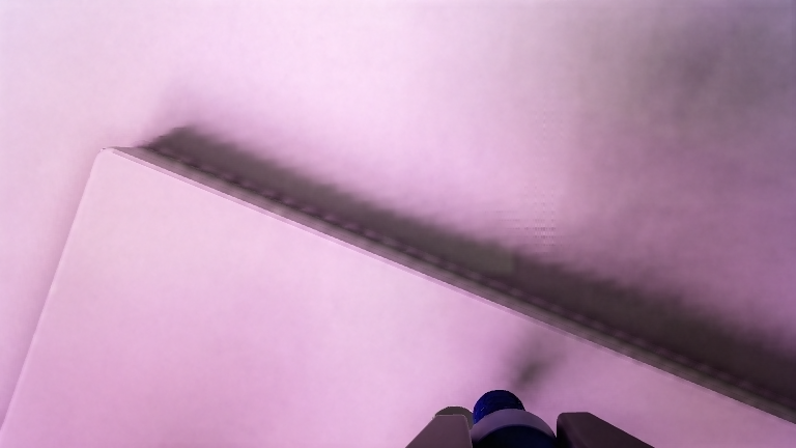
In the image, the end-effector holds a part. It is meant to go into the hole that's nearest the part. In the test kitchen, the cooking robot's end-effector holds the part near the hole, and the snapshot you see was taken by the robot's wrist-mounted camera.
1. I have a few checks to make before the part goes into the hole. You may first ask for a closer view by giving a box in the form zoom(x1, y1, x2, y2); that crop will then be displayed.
zoom(340, 188, 600, 448)
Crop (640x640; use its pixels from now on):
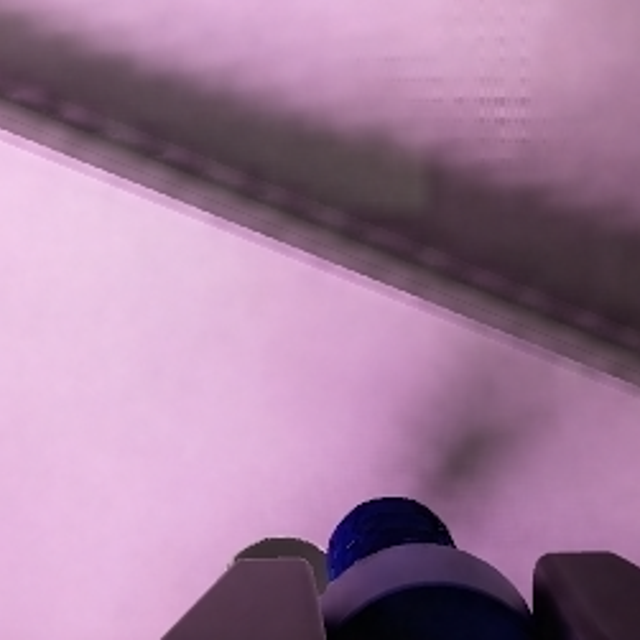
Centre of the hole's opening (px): [283, 603]
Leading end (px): [390, 558]
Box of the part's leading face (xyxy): [326, 494, 454, 621]
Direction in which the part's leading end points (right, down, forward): [0.05, -0.03, 1.00]
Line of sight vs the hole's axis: 18.2°
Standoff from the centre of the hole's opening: 6.7 mm
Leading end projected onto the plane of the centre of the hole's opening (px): [388, 528]
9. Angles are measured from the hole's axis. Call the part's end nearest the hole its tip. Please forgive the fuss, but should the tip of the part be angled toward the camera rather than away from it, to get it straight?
Yes
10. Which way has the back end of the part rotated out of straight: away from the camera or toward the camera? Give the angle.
Toward the camera, 2.2°
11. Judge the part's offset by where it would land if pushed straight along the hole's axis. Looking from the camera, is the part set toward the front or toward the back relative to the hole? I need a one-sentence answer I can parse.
It is set toward the front.
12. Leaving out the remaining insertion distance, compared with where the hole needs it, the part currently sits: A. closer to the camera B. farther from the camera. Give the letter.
A
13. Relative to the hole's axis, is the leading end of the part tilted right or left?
Left
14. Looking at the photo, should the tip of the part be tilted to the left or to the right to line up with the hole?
To the right.
